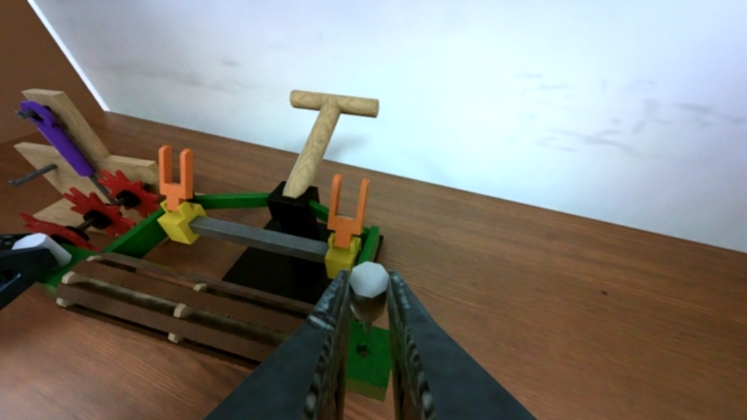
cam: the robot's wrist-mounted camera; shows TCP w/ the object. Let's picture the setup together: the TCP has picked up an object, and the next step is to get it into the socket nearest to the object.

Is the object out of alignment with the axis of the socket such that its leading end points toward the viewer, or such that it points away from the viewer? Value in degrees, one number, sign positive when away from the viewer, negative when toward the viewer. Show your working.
Leading end at [367, 332]
50 mm back along its center line: [368, 283]
If it were straight, that would be at [369, 277]
The difference has a component of 6.6 px toward the viewer
At about 2.3 px/mm, that's 6.6 / 2.3 = 2.9 mm
Its tail end leans asin(2.9 / 50) = 3° that way, so its leading end points away from the viewer
So: 3
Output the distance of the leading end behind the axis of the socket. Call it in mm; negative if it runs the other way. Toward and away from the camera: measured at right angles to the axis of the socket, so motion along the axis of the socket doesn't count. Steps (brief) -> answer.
Leading end at [367, 332], socket at [363, 349]
Gap along the axis ≈ 13.2 mm
Pushed straight in, it lands at [367, 342]
Its miss has a component of 7.5 px away from the viewer
Scale that way ≈ 1.96 px/mm
Offset = 7.5 / 1.96 = 3.8 mm
So: 3.8
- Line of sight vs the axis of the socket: 19°
